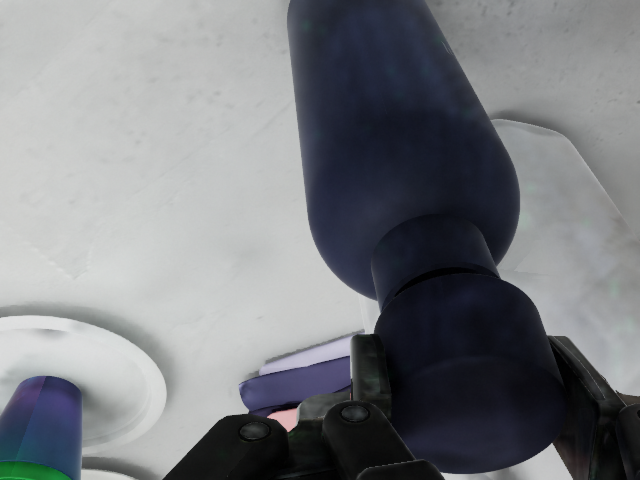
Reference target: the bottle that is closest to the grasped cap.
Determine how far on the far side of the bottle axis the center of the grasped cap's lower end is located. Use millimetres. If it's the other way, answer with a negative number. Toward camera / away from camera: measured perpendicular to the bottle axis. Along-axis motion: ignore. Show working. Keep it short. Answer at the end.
Leading end at (455, 333), bottle at (443, 308)
Gap along the axis ≈ 19.1 mm
Pushed straight on, it lands at (439, 281)
Its miss has a component of 26.6 px to the near side
Scale that way ≈ 2.39 px/mm
Offset = 26.6 / 2.39 = 11.1 mm
=> -11.1
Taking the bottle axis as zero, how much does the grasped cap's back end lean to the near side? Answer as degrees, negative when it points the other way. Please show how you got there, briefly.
If it were straight, the grasped cap would be seen about 51° from end-on
It's seen about 47° from end-on
Its back end leans 51 - 47 = 4° to the near side, so its leading end points to the far side
=> 4
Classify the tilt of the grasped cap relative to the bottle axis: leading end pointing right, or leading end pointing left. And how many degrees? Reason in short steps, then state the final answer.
Leading end at (455, 333)
20 mm back along its center line: (467, 396)
If it were straight, that would be at (475, 398)
The difference has a component of 6.9 px left
At about 4.34 px/mm, that's 6.9 / 4.34 = 1.6 mm
Its back end leans asin(1.6 / 20) = 5° that way, so its leading end points right
=> 5 degrees right
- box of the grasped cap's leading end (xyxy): [372, 271, 540, 387]
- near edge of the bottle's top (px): (429, 265)
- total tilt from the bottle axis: 6 degrees
